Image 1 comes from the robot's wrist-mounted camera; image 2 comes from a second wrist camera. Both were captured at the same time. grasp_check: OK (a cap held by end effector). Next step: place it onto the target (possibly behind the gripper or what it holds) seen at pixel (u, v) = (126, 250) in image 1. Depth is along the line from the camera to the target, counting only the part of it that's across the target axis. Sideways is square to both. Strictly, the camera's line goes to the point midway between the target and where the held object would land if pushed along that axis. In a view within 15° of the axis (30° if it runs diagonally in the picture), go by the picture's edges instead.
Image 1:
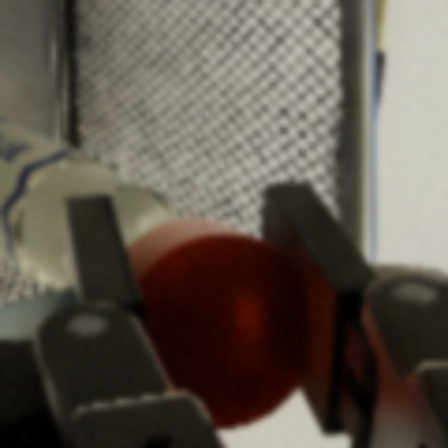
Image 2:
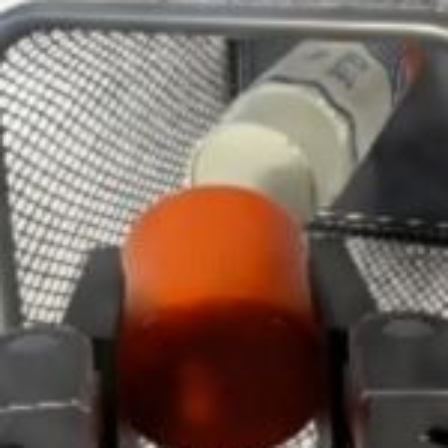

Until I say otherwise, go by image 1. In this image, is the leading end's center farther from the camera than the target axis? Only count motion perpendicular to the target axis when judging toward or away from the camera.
no
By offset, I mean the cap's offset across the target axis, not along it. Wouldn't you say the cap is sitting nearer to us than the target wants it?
Yes
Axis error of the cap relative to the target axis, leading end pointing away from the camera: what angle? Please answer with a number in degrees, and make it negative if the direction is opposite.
23
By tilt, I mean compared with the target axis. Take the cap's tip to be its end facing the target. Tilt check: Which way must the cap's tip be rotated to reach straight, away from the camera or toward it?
The tip must be rotated 23° toward the camera.
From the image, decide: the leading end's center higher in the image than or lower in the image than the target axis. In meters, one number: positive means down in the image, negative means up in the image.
0.0030
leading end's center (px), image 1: (191, 306)
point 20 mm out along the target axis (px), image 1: (184, 280)
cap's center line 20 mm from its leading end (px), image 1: (217, 329)
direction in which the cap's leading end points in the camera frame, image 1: [-0.01, 0.04, 1.00]
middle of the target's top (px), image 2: (249, 188)
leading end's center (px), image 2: (215, 263)
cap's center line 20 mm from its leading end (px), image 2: (219, 361)
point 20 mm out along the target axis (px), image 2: (208, 235)
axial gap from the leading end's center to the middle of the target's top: 0.0296 m
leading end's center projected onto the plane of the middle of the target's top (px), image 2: (274, 188)
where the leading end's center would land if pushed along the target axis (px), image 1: (103, 256)
